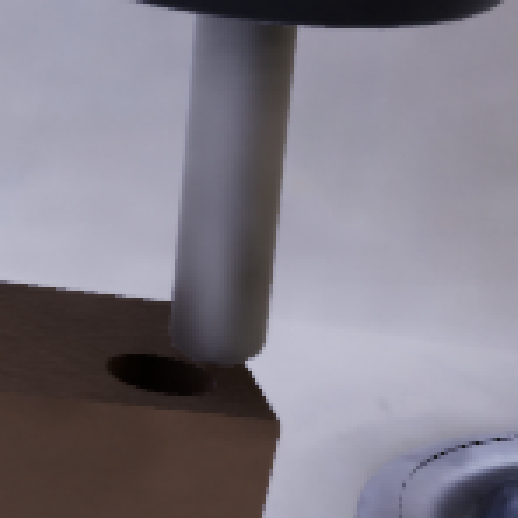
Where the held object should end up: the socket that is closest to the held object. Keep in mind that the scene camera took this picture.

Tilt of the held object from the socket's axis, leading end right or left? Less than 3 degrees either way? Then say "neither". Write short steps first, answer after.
Leading end at [216, 352]
20 mm back along its center line: [238, 108]
If it were straight, that would be at [262, 107]
The difference has a component of 23.5 px left
At about 13.23 px/mm, that's 23.5 / 13.23 = 1.8 mm
Its rear end leans asin(1.8 / 20) = 5° that way, so its leading end points right
=> right

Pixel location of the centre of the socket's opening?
[161, 374]

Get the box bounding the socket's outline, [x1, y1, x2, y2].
[105, 353, 216, 395]

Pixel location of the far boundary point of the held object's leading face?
[219, 334]

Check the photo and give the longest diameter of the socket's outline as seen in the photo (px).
112

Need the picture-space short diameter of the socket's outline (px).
36

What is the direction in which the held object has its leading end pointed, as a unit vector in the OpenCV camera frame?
[-0.13, 0.87, 0.48]

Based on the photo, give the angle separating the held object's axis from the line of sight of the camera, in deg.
67

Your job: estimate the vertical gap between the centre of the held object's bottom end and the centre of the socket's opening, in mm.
2.1

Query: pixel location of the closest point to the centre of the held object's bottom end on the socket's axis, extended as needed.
[166, 349]

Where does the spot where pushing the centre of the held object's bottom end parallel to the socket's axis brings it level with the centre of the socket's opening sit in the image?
[212, 376]
